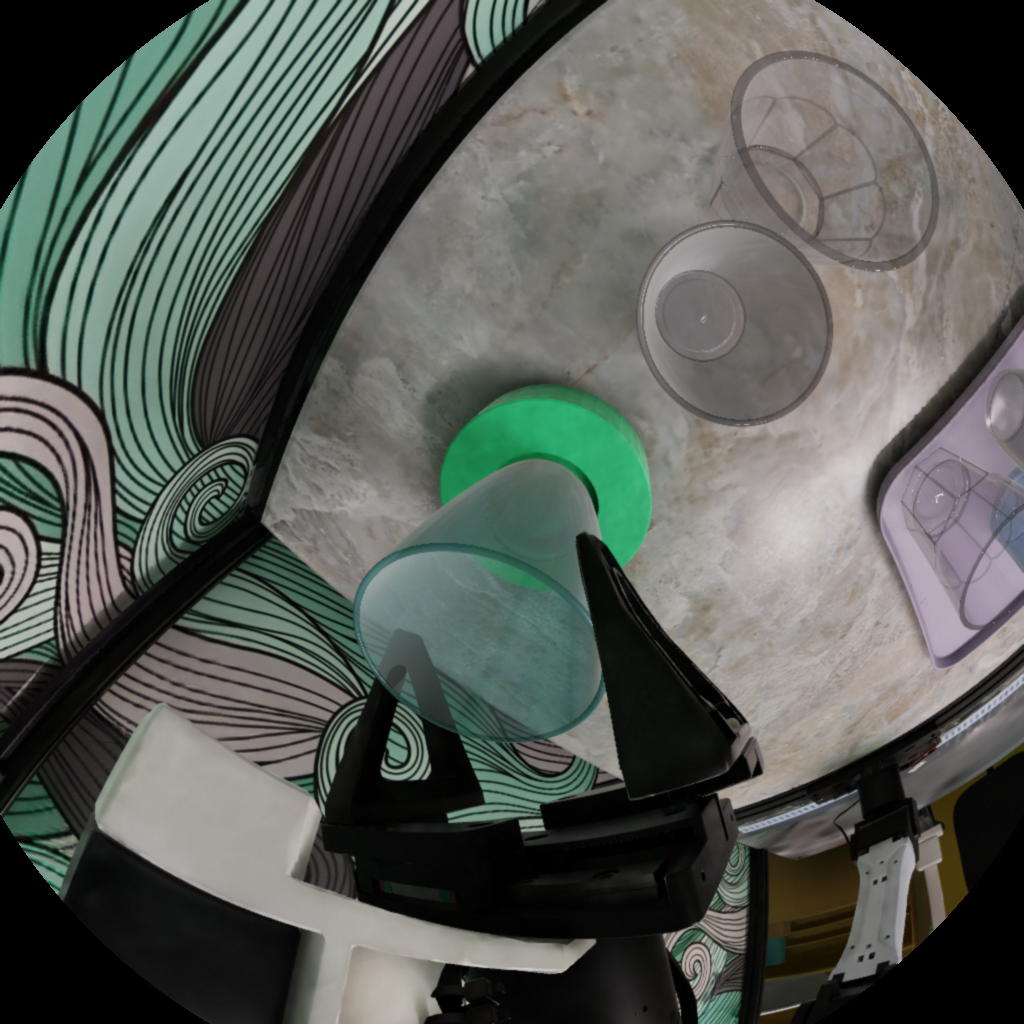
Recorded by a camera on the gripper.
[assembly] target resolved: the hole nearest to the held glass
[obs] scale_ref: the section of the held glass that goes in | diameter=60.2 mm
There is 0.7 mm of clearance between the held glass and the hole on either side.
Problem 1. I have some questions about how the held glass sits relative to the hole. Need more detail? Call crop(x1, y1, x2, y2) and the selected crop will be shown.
crop(350, 340, 800, 790)
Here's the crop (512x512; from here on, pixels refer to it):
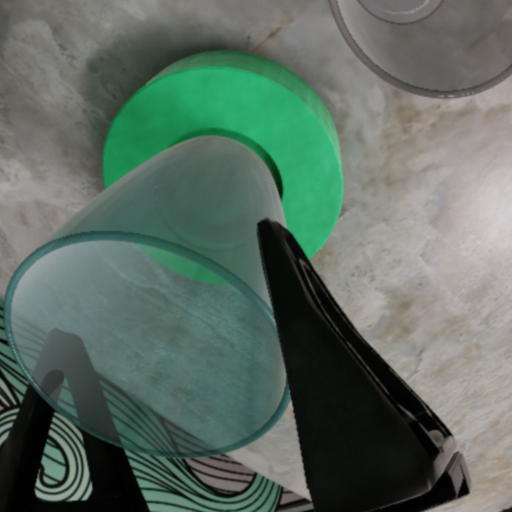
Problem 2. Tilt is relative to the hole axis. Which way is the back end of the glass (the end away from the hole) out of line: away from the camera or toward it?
Toward it
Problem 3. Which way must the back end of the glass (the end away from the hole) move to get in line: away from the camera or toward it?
Away from the camera
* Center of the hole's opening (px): (217, 189)
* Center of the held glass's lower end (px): (214, 192)
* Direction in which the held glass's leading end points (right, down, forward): [0.22, -0.40, 0.89]
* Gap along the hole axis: 3.3 mm
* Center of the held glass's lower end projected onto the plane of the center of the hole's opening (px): (216, 189)
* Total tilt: 6°
